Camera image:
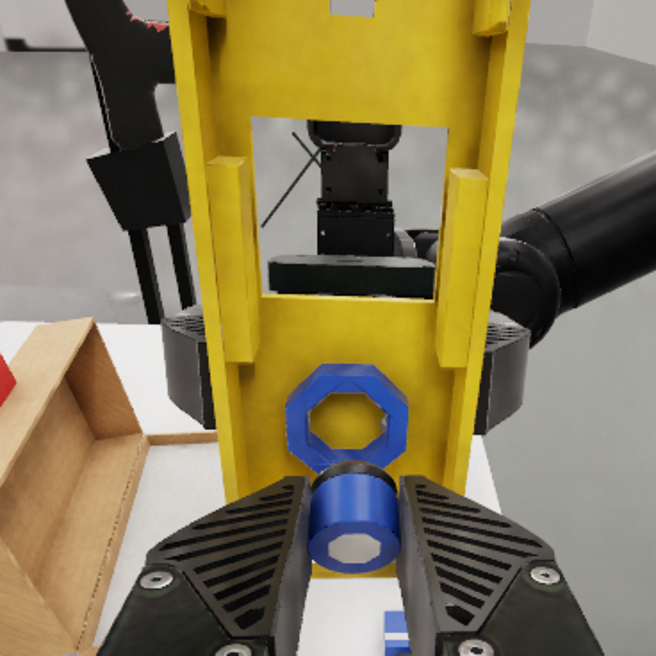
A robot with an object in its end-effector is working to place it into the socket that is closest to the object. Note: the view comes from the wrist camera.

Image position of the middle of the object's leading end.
(354, 485)
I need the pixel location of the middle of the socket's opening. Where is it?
(347, 429)
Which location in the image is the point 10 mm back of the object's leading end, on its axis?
(354, 516)
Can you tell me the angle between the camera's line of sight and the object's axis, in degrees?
50.0
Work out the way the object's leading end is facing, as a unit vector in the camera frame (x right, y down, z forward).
[-0.06, -0.72, 0.69]
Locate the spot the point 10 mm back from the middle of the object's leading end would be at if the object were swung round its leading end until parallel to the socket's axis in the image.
(354, 509)
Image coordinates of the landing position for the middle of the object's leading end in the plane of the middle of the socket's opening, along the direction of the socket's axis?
(353, 428)
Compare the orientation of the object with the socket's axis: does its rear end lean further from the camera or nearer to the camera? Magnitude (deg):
14.7° further
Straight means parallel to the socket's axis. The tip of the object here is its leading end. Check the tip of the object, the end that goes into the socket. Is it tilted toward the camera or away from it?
Toward the camera
